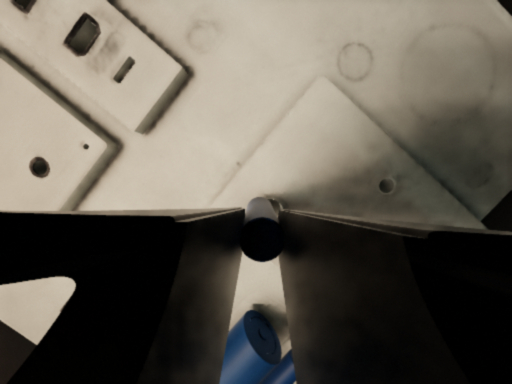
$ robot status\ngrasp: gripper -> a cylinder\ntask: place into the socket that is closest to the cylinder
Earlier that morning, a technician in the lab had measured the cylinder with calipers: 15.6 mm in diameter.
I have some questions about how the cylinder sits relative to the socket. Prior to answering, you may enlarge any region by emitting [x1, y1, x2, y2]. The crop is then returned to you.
[220, 160, 320, 260]
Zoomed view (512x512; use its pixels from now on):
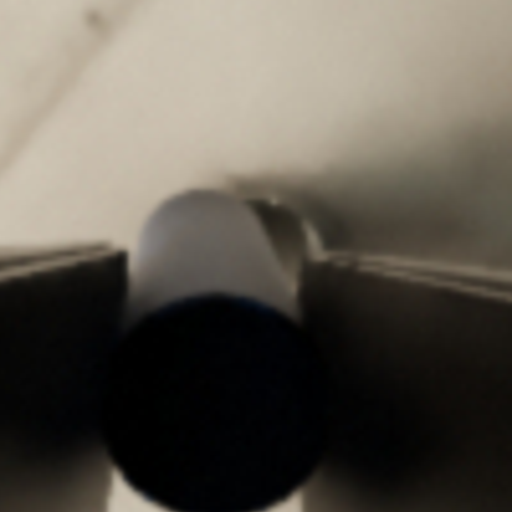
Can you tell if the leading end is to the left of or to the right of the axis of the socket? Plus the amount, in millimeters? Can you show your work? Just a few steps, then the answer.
Leading end at [202, 252], socket at [254, 270]
Gap along the axis ≈ 1.2 mm
Pushed straight in, it lands at [202, 250]
Its miss has a component of 52.1 px left
Scale that way ≈ 8.27 px/mm
Offset = 52.1 / 8.27 = 6.3 mm
=> Left, 6.3 mm
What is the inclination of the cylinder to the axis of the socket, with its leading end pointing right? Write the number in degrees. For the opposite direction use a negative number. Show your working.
Leading end at [202, 252]
30 mm back along its center line: [209, 326]
If it were straight, that would be at [212, 322]
The difference has a component of 3.4 px left
At about 11.61 px/mm, that's 3.4 / 11.61 = 0.3 mm
Its rear end leans asin(0.3 / 30) = 1° that way, so its leading end points right
=> 1
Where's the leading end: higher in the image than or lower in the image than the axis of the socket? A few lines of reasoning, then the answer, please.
Leading end at [202, 252], socket at [254, 270]
Gap along the axis ≈ 1.2 mm
Pushed straight in, it lands at [202, 250]
Its miss has a component of 19.6 px toward the top of the picture
Scale that way ≈ 8.14 px/mm
Offset = 19.6 / 8.14 = 2.4 mm
=> Higher
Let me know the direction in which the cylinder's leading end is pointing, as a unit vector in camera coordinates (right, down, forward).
[0.00, -0.11, 0.99]
